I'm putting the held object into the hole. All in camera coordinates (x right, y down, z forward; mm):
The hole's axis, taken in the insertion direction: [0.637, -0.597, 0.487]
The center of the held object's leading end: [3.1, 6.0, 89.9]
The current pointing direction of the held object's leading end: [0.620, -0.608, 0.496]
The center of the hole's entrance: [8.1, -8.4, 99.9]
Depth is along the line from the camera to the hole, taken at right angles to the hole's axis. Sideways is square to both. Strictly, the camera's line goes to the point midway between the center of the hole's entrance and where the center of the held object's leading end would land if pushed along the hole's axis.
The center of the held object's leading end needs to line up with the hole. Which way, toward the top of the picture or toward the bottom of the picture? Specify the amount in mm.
up, 7.2 mm
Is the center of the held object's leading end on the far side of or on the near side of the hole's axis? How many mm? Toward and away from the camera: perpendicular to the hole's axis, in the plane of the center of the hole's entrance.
near side, 1.9 mm
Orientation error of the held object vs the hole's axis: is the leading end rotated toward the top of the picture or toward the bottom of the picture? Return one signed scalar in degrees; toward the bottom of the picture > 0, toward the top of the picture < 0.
-1
